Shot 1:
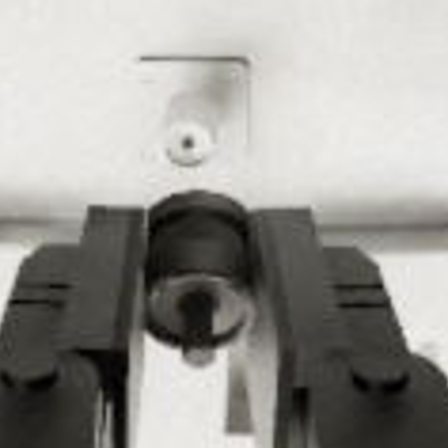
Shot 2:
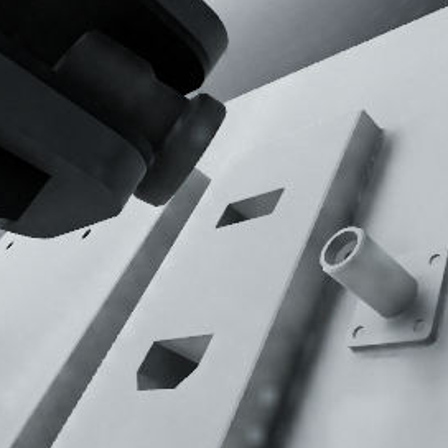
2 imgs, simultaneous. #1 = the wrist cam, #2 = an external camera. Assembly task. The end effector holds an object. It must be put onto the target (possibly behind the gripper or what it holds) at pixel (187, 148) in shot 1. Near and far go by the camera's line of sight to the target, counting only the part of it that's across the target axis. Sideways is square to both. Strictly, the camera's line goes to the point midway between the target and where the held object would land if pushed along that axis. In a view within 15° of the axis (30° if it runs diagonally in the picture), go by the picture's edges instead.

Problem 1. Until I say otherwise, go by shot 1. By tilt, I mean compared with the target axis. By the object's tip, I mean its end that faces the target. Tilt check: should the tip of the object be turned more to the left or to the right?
right
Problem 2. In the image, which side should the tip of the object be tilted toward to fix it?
Right
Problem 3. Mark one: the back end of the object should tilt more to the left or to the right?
left
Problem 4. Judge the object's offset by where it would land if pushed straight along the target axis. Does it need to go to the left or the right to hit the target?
left
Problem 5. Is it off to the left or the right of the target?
right
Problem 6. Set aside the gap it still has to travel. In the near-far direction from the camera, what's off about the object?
It's too far from the camera.
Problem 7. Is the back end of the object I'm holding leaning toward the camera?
No.
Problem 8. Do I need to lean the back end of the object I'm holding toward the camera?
Yes.
